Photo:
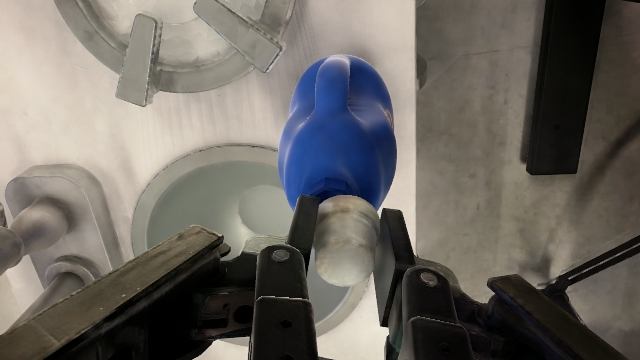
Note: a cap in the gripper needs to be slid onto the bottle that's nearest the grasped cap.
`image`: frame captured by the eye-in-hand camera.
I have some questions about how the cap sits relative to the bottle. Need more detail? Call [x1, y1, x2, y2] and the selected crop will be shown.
[240, 150, 390, 300]
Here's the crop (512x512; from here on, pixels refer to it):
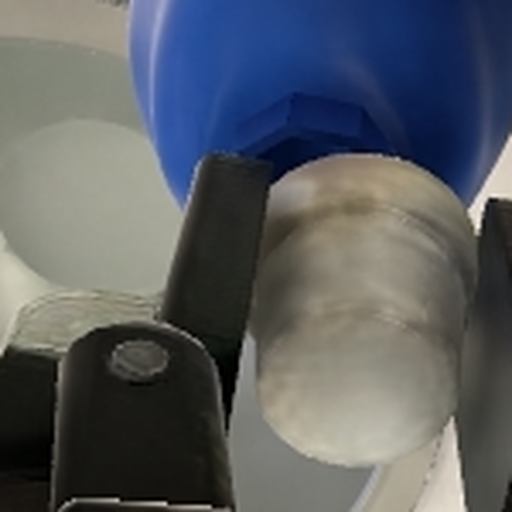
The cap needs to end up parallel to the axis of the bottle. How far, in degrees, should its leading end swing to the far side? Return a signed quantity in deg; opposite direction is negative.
2
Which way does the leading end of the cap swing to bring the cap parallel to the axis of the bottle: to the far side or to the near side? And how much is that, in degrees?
far side, 2 degrees
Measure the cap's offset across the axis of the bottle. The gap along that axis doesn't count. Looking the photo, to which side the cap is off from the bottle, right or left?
Right
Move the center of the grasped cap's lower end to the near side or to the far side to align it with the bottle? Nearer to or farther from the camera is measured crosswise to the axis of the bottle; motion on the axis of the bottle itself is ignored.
near side
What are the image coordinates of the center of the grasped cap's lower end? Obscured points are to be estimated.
[360, 251]
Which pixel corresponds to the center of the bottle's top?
[306, 206]
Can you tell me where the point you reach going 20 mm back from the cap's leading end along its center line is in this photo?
[356, 367]
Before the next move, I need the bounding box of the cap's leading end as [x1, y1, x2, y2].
[243, 150, 477, 346]
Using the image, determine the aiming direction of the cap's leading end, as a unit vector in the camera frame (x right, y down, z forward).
[0.07, -0.47, 0.88]
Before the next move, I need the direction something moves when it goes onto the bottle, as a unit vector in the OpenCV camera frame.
[0.09, -0.44, 0.89]
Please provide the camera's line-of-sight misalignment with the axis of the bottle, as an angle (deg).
30 degrees
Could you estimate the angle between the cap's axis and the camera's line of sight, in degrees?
33 degrees
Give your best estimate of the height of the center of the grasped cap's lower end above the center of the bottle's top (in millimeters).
3.5 mm
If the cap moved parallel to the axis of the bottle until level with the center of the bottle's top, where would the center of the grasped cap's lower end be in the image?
[361, 235]
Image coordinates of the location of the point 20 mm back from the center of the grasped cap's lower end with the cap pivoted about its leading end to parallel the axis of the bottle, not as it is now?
[351, 361]
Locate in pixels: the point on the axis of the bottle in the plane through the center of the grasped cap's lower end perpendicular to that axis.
[304, 223]
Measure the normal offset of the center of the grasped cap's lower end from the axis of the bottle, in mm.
6.8 mm
